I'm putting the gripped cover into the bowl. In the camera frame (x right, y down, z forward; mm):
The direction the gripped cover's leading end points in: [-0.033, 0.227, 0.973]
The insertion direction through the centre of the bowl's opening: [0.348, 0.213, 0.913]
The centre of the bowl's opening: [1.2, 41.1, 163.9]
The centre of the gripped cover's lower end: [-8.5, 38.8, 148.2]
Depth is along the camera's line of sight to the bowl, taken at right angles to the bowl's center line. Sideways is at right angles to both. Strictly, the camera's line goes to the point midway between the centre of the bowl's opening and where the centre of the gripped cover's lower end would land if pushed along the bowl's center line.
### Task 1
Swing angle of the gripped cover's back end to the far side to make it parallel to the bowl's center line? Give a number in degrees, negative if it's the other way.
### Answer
22
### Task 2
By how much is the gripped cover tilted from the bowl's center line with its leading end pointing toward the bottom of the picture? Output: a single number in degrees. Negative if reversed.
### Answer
-1
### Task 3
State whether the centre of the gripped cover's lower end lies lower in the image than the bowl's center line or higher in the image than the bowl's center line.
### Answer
lower
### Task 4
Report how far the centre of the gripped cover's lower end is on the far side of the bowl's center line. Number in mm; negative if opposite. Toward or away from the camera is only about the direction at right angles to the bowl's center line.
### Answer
3.7
